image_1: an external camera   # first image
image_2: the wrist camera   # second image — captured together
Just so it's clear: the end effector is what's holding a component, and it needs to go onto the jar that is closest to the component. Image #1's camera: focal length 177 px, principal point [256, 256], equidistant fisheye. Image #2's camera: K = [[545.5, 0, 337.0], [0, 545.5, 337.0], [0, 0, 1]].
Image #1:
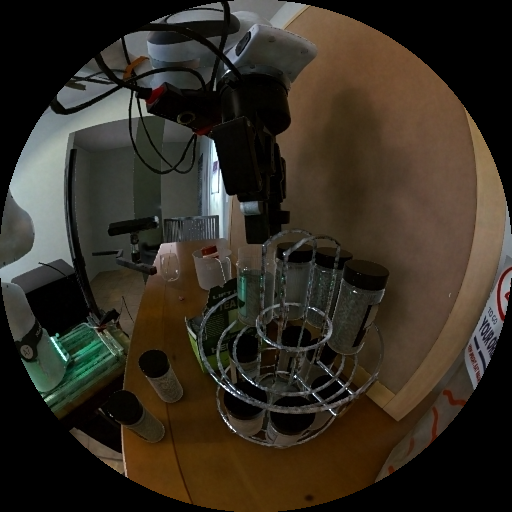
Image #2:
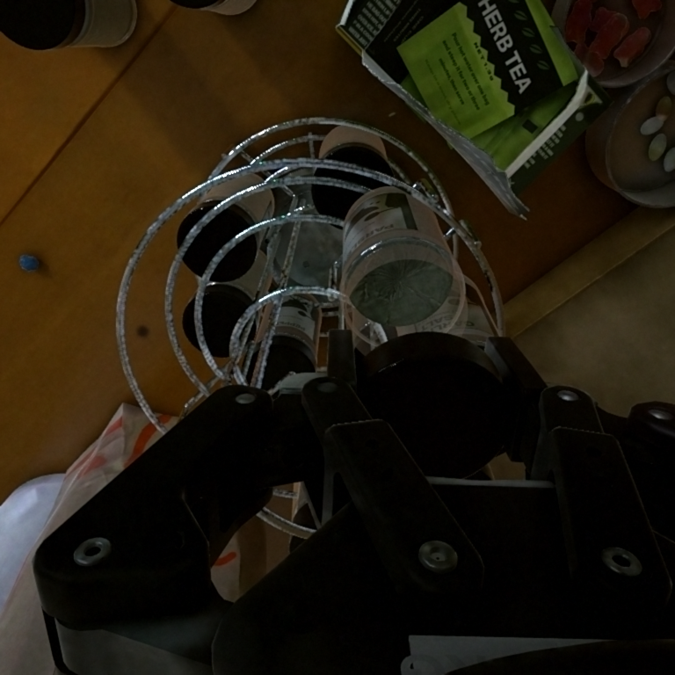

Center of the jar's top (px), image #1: [256, 262]
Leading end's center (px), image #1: [268, 221]
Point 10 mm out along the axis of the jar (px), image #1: [256, 253]
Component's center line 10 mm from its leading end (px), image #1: [268, 211]
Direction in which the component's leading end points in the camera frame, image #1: [-0.03, 0.95, 0.30]
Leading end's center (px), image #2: [422, 398]
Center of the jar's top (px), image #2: [402, 298]
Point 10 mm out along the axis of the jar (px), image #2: [405, 311]
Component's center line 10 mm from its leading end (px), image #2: [427, 420]
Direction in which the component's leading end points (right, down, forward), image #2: [0.02, -0.49, 0.87]
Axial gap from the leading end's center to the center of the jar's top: 44.6 mm
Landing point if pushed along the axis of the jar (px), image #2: [408, 326]
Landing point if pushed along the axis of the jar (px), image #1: [266, 262]

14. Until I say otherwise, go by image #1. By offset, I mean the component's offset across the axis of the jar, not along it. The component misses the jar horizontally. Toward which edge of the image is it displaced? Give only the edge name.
right

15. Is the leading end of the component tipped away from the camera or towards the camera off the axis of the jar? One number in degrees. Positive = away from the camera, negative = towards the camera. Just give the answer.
0
